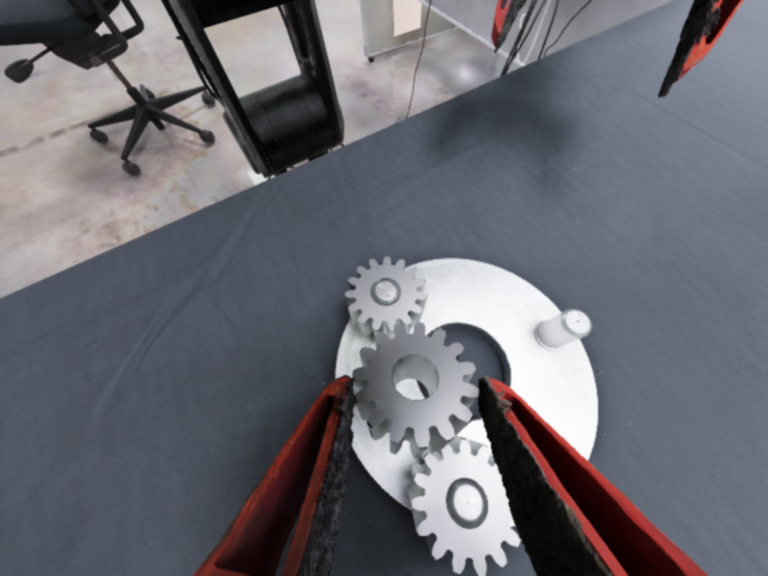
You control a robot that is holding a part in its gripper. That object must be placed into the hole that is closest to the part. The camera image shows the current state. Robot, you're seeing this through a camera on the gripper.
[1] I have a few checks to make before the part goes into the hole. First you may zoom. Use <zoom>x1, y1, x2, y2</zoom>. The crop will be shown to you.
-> <zoom>200, 186, 590, 576</zoom>
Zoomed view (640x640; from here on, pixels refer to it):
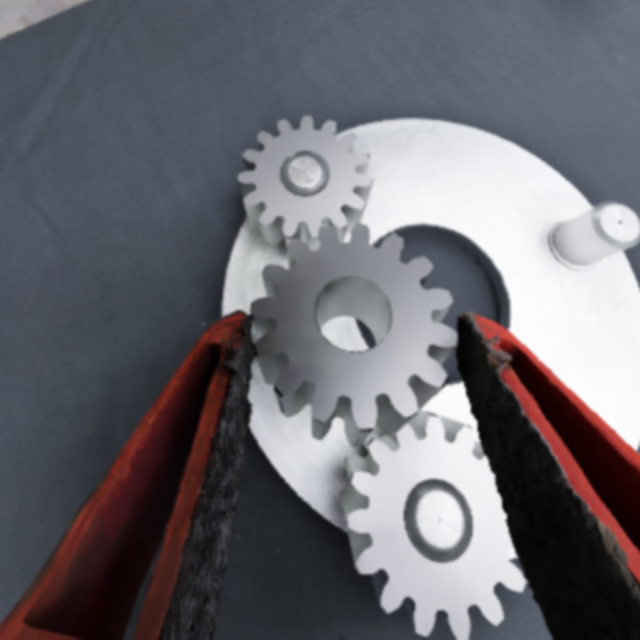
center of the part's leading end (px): [345, 347]
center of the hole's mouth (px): [430, 298]
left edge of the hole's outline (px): [352, 299]
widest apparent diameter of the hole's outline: 168 px
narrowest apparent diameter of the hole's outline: 147 px
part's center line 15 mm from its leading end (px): [349, 328]
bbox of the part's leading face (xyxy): [261, 268, 431, 446]
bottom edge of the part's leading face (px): [351, 447]
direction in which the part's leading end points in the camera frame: [0.02, 0.60, 0.80]
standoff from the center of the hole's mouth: 32 mm
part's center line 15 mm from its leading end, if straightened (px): [350, 343]
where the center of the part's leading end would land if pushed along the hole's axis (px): [339, 352]
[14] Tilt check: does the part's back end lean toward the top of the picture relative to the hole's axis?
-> yes
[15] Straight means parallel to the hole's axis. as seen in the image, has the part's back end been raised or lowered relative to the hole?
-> it's been raised.
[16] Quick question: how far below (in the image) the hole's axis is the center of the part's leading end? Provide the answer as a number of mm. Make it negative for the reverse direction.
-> 16
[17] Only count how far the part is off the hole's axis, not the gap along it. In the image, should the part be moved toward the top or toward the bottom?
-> Top
